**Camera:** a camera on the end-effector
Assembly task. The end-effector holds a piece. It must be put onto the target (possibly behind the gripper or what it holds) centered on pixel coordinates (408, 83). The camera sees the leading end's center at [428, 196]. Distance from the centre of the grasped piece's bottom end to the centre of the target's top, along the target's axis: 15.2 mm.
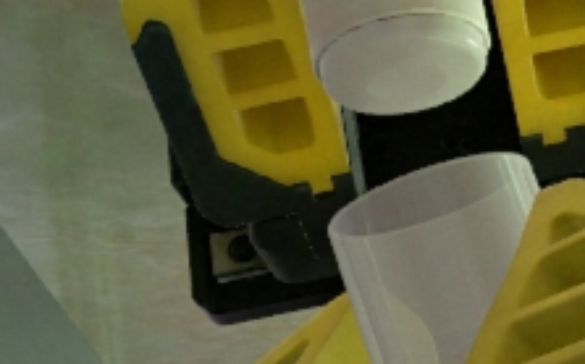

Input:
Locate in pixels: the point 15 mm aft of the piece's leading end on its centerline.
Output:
[470, 312]
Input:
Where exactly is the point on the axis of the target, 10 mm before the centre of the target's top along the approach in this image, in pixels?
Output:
[423, 155]
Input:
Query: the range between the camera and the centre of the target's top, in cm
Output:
14.6 cm
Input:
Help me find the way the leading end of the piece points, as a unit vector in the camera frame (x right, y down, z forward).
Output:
[-0.34, -0.92, 0.20]
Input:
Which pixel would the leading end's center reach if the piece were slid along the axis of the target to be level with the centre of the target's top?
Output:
[406, 84]
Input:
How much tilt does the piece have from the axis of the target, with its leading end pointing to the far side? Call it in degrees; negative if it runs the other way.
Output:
-7
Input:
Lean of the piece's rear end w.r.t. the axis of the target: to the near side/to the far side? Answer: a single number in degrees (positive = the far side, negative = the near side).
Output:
7
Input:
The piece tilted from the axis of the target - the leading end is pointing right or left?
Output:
Left
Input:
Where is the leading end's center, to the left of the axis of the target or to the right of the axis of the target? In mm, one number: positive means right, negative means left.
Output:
-0.3
